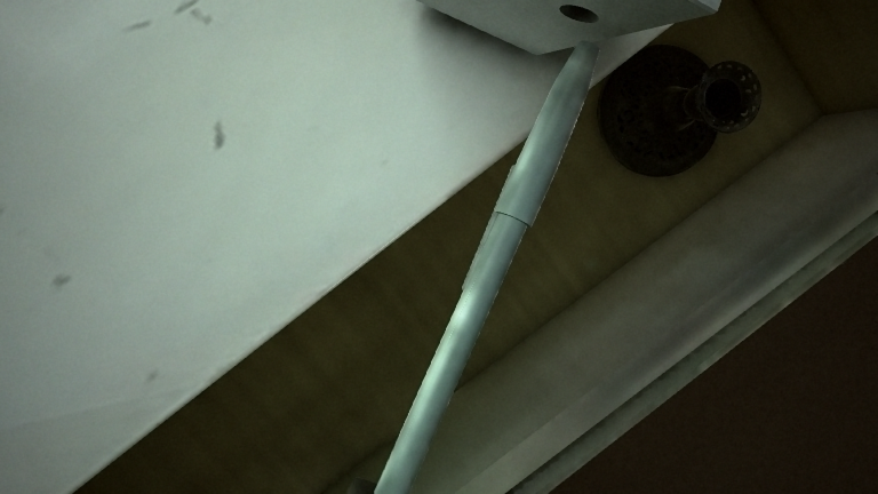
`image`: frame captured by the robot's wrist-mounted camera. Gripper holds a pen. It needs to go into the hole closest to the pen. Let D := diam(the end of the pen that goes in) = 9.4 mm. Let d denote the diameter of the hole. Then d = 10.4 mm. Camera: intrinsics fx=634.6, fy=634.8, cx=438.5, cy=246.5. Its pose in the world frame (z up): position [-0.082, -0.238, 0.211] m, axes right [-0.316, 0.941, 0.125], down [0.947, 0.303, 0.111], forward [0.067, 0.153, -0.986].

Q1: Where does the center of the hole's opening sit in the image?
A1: x=579, y=14
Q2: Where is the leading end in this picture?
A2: x=588, y=46
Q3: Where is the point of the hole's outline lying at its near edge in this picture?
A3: x=581, y=6
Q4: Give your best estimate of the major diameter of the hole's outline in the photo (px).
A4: 41 px
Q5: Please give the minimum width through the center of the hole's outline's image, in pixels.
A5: 14 px
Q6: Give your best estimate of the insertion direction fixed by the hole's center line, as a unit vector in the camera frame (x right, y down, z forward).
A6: [0.32, -0.95, -0.07]
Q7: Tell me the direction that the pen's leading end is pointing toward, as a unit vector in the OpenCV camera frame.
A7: [0.41, -0.91, 0.08]
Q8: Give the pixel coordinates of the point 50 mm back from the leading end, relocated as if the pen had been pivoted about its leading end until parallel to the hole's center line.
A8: x=527, y=226
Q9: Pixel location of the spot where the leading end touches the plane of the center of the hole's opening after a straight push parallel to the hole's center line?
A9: x=595, y=28
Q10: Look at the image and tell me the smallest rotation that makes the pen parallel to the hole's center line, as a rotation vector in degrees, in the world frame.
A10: [0, 7, 7]
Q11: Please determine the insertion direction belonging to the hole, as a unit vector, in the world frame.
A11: [-1.00, 0.00, 0.00]
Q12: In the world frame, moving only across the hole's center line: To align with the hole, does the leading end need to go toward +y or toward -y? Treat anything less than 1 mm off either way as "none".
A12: -y
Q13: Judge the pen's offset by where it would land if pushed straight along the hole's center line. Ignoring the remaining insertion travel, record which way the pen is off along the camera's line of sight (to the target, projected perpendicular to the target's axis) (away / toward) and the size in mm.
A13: Away, 7 mm
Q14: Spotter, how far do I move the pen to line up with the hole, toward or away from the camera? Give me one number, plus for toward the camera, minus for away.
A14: +7 mm
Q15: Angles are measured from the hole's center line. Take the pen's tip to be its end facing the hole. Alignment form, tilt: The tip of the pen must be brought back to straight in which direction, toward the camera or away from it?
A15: The tip must be brought back 9° toward the camera.
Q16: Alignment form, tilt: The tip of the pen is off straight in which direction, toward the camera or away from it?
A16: The tip is off straight by 9° away from the camera.
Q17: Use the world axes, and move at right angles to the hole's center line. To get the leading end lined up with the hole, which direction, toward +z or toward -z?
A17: +z
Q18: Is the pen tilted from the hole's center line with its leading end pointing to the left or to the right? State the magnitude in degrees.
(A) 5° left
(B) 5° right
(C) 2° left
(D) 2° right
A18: B
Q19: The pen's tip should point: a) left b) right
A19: a
